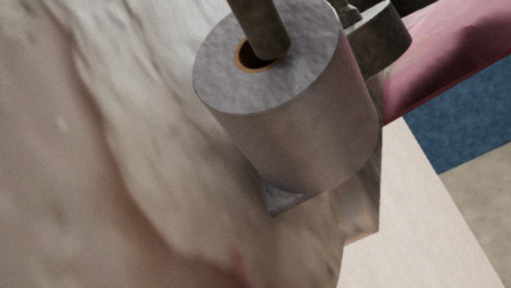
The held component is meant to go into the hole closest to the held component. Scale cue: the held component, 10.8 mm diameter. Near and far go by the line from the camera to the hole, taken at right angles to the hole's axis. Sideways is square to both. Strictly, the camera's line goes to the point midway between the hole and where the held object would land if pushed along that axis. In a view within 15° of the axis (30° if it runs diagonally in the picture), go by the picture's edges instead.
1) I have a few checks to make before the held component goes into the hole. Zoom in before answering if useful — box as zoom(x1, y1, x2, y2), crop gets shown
zoom(200, 0, 350, 150)
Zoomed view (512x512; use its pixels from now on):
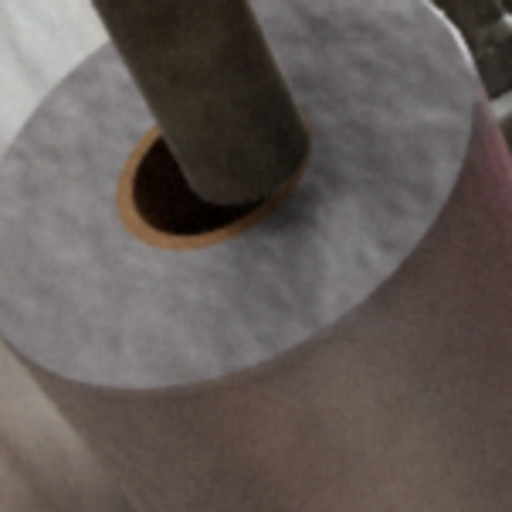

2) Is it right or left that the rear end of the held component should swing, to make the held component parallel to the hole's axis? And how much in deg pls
left, 2°

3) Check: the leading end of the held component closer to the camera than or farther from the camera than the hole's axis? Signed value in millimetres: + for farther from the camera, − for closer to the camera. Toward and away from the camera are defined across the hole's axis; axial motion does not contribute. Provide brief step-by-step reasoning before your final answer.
Leading end at (251, 160), hole at (212, 165)
Gap along the axis ≈ 3.6 mm
Pushed straight in, it lands at (267, 189)
Its miss has a component of 48.3 px closer to the camera
Scale that way ≈ 7.87 px/mm
Offset = 48.3 / 7.87 = 6.1 mm
Answer: -6.1

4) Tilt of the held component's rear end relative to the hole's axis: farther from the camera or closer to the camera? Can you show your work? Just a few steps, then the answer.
If it were straight, the held component would be seen about 49° from end-on
It's seen about 52° from end-on
Its rear end leans 52 - 49 = 3° farther from the camera, so its leading end points closer to the camera
Answer: farther

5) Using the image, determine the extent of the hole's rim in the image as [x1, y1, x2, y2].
[132, 98, 295, 236]

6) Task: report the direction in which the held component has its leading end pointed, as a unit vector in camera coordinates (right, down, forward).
[0.38, 0.58, 0.72]

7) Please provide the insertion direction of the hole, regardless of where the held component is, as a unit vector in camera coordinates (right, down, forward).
[0.40, 0.52, 0.75]
